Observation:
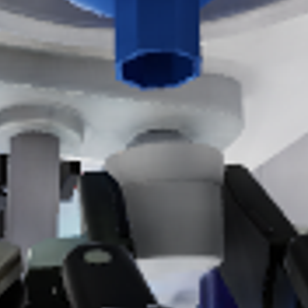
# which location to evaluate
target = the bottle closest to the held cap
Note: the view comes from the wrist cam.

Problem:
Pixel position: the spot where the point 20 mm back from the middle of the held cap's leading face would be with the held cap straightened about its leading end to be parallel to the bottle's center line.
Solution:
(165,249)
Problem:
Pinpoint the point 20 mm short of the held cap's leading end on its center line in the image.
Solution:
(169,251)
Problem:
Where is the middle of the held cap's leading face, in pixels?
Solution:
(162,159)
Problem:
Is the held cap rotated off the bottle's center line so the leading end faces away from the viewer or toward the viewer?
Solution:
toward
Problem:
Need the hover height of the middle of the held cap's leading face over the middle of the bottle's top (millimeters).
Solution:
21.6 mm
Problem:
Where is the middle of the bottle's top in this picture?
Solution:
(158,70)
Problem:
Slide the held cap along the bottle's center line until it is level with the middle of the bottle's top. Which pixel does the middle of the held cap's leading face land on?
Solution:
(158,71)
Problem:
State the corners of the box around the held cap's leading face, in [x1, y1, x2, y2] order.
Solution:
[102, 141, 223, 176]
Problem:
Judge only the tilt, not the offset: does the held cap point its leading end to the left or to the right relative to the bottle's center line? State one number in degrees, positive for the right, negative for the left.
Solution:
-3
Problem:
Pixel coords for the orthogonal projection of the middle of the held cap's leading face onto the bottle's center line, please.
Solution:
(161,159)
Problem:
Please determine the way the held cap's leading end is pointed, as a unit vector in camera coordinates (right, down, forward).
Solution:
[-0.02, -0.96, 0.27]
